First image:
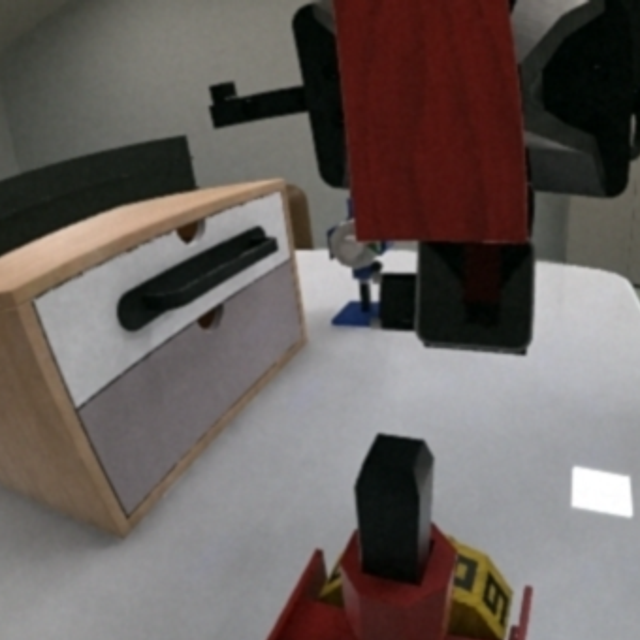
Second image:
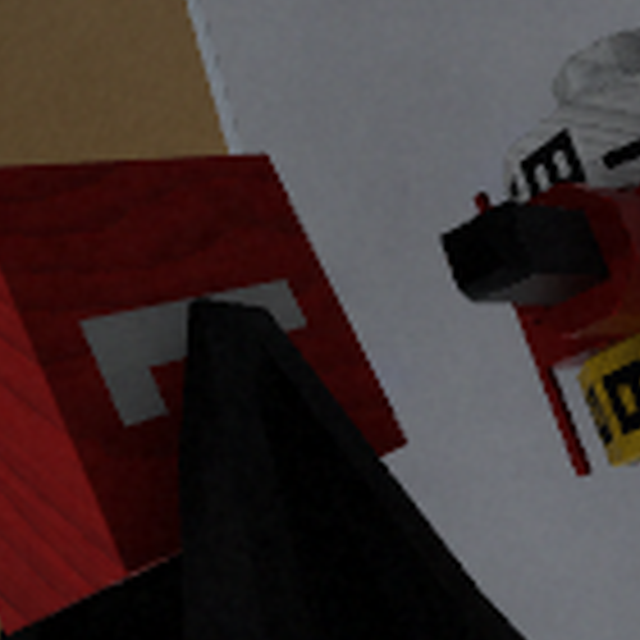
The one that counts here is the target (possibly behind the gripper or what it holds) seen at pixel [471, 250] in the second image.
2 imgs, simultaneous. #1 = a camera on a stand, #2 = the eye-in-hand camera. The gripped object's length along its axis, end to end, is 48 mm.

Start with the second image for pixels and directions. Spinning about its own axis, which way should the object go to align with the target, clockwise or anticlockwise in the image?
It should go clockwise.
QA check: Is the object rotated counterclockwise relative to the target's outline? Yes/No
Yes
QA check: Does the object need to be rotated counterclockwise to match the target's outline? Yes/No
No
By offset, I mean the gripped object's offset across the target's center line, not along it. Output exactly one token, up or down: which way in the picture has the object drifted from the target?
down
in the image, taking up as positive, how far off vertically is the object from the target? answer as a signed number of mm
-10.9 mm
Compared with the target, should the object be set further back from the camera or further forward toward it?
Further forward
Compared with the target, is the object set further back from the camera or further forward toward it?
Further back
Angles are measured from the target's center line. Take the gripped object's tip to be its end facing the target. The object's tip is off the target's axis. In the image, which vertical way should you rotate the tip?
Down
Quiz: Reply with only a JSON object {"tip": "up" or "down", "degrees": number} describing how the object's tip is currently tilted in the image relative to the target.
{"tip": "up", "degrees": 8}
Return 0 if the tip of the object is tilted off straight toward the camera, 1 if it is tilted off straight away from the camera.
1
